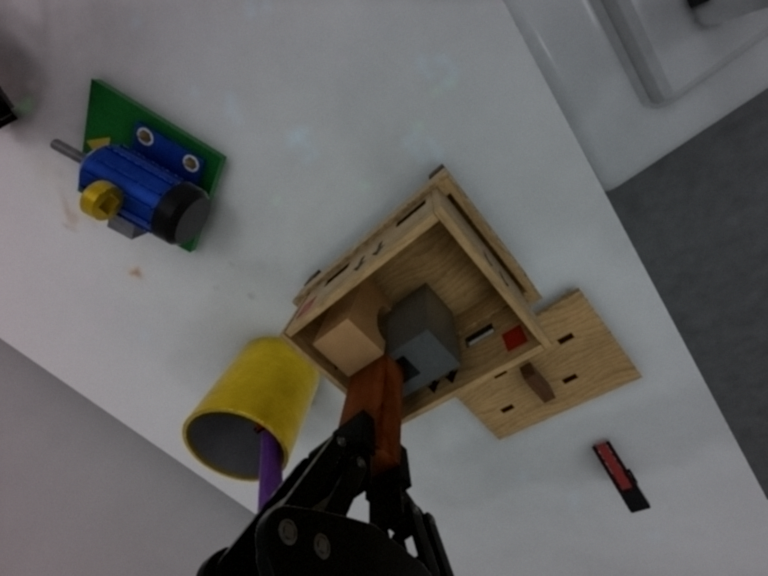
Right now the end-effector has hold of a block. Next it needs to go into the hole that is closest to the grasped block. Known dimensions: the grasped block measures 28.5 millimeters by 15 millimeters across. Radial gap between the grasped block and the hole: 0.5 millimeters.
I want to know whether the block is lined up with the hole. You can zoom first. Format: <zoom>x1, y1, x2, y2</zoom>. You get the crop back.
<zoom>310, 300, 440, 430</zoom>
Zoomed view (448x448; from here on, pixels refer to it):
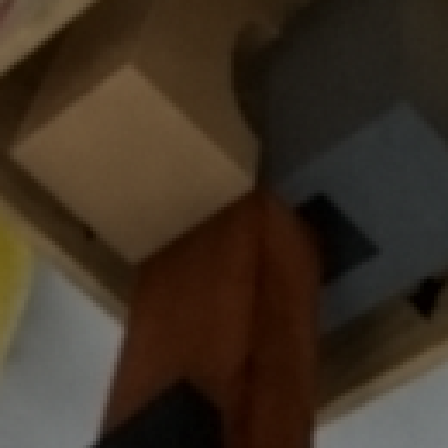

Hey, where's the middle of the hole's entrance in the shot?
(285, 262)

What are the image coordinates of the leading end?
(230, 250)

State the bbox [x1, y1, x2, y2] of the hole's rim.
[189, 190, 383, 329]

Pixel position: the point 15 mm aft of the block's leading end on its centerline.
(220, 315)

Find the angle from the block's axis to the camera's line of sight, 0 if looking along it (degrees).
41°

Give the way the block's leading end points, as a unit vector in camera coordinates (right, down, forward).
[0.08, -0.45, 0.89]

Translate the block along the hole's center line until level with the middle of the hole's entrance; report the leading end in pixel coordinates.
(230, 245)

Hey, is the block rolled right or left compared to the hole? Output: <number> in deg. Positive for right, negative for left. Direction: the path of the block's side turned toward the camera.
1

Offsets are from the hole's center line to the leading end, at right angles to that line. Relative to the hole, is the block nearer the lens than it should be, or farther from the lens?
Nearer

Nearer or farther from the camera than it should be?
nearer

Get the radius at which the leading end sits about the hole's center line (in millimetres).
9.6 mm
